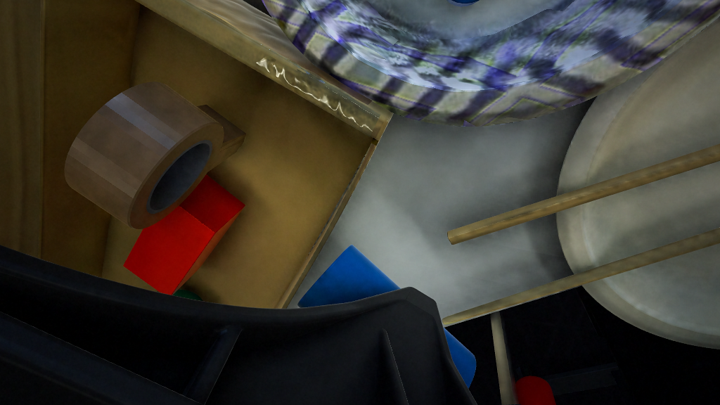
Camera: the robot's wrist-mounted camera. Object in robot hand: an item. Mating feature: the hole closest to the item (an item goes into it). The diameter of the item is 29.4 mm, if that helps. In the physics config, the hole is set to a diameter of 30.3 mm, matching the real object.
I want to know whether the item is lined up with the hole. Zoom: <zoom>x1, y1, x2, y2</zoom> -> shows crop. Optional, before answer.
<zoom>100, 10, 430, 340</zoom>
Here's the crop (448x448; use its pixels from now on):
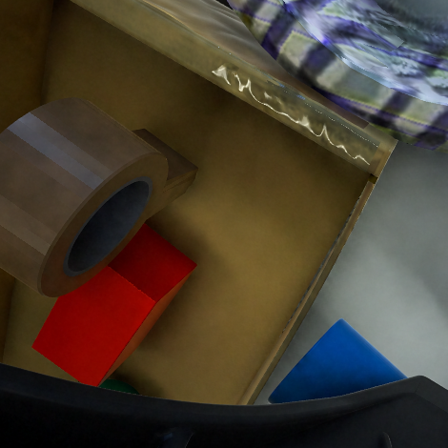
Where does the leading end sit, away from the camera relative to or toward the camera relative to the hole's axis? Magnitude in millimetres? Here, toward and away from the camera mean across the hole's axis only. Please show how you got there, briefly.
Leading end at (305, 357), hole at (111, 226)
Gap along the axis ≈ 63.0 mm
Pushed straight in, it lands at (107, 218)
Its miss has a component of 7.9 px toward the camera
Scale that way ≈ 1.26 px/mm
Offset = 7.9 / 1.26 = 6.3 mm
Final answer: Toward, 6.3 mm
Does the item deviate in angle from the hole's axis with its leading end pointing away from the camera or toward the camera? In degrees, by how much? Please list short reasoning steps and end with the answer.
If it were straight, the item would be seen about 98° from end-on
It's seen about 88° from end-on
Its back end leans 98 - 88 = 10° toward the camera, so its leading end points away from the camera
Final answer: Away, 10 degrees
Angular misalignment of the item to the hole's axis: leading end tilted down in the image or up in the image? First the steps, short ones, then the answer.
Leading end at (305, 357)
10 mm back along its center line: (332, 382)
If it were straight, that would be at (334, 378)
The difference has a component of 5.1 px down in the image
At about 3.77 px/mm, that's 5.1 / 3.77 = 1.4 mm
Its back end leans asin(1.4 / 10) = 8° that way, so its leading end points up in the image
Final answer: Up
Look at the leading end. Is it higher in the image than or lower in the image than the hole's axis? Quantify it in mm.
Higher, 1.0 mm
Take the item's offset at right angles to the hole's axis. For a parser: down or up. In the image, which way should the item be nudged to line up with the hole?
down
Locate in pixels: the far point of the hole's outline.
(124, 235)
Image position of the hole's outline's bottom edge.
(72, 271)
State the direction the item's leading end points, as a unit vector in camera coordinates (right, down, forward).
[-0.74, -0.66, 0.09]
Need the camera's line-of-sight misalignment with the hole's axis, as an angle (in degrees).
73 degrees
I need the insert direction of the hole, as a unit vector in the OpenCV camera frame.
[-0.80, -0.59, -0.10]
